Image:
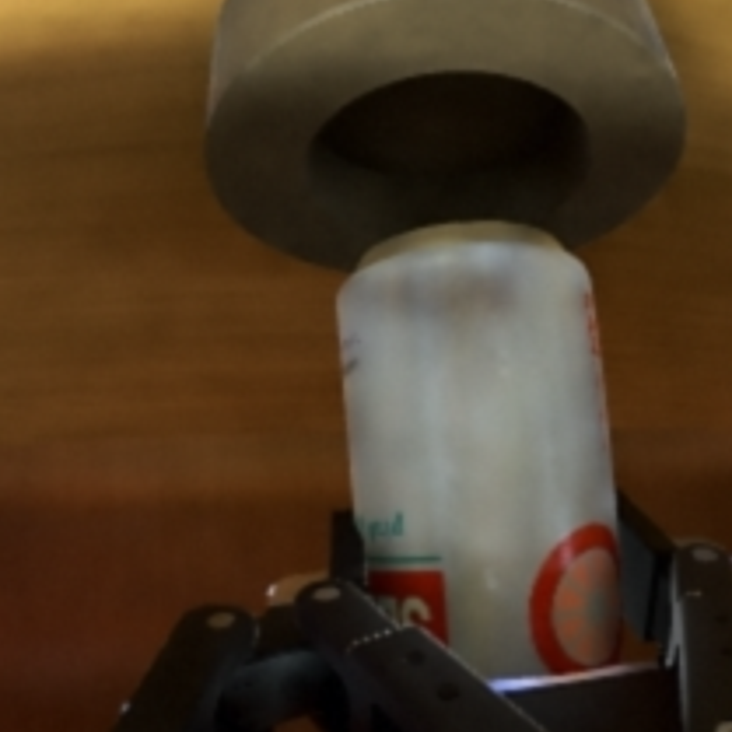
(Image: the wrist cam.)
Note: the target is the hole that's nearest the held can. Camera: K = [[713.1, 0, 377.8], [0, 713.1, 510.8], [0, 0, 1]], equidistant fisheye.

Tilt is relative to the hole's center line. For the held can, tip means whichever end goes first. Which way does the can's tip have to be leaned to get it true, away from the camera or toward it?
Away

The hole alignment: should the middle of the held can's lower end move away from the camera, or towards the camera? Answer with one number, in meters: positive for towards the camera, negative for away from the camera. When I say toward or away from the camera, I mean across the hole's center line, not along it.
0.0212

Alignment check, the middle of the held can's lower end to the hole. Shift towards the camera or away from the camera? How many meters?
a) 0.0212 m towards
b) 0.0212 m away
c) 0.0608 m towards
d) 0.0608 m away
a
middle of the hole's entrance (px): (450, 169)
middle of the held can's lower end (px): (459, 257)
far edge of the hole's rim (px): (459, 241)
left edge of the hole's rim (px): (308, 189)
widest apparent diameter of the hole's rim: 290 px
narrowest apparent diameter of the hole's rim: 169 px
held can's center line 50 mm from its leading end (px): (481, 472)
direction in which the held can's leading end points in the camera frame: [-0.09, -1.00, -0.01]
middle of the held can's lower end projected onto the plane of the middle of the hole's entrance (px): (454, 221)
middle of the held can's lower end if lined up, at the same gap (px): (455, 207)
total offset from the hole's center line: 0.0212 m
